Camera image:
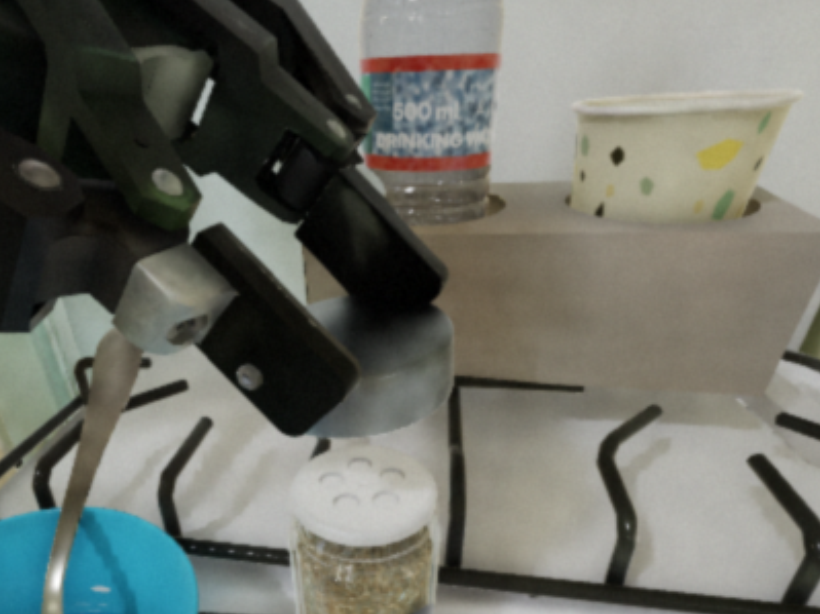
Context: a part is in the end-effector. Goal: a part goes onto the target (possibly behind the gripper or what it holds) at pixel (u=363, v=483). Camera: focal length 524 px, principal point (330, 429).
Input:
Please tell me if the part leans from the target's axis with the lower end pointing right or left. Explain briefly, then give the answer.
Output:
Lower end at (357, 384)
10 mm back along its center line: (352, 346)
If it were straight, that would be at (356, 345)
The difference has a component of 3.9 px left
At about 4.39 px/mm, that's 3.9 / 4.39 = 0.9 mm
Its upper end leans asin(0.9 / 10) = 5° that way, so its lower end points right
Final answer: right
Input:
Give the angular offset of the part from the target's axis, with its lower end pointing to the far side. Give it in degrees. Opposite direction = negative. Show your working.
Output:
If it were straight, the part would be seen about 62° from end-on
It's seen about 60° from end-on
Its upper end leans 62 - 60 = 2° to the near side, so its lower end points to the far side
Final answer: 2
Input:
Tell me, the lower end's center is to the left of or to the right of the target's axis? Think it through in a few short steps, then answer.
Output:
Lower end at (357, 384), target at (363, 483)
Gap along the axis ≈ 29.3 mm
Pushed straight on, it lands at (358, 480)
Its miss has a component of 4.2 px left
Scale that way ≈ 3.74 px/mm
Offset = 4.2 / 3.74 = 1.1 mm
Final answer: left
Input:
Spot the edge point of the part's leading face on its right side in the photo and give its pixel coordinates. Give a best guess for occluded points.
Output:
(452, 375)
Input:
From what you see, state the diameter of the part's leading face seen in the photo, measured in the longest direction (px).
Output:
189 px
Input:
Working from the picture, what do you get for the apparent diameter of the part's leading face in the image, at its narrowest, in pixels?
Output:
97 px
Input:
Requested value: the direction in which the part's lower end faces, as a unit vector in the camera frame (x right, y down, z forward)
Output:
[0.13, 0.81, 0.57]
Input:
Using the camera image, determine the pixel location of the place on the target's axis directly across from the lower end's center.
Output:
(361, 386)
